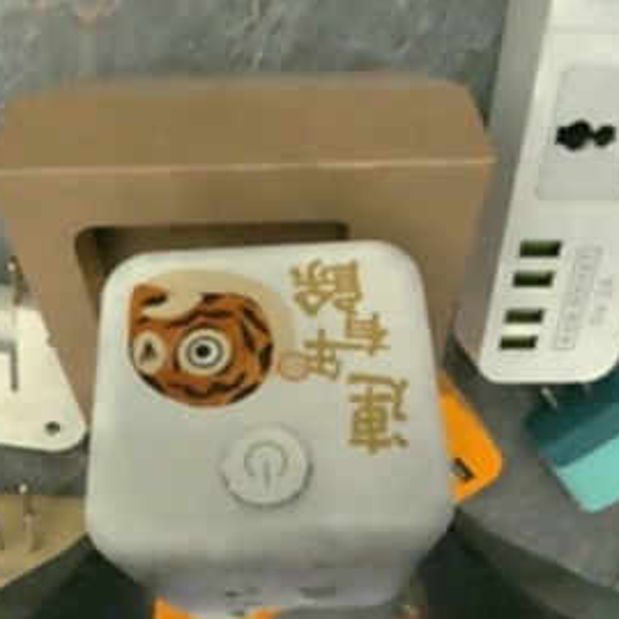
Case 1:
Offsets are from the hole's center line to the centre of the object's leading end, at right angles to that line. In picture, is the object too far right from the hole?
Yes

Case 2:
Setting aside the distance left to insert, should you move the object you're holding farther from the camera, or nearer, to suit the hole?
Farther

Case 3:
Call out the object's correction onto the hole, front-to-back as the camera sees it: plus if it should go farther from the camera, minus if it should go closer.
+15.4 mm

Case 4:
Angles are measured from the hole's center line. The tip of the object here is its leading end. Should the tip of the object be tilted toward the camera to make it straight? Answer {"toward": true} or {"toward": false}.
{"toward": false}

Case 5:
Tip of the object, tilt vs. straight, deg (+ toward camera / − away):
13°

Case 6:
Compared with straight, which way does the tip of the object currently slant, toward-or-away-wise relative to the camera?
Toward the camera

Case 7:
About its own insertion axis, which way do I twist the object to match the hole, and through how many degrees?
Clockwise, through 2 degrees.
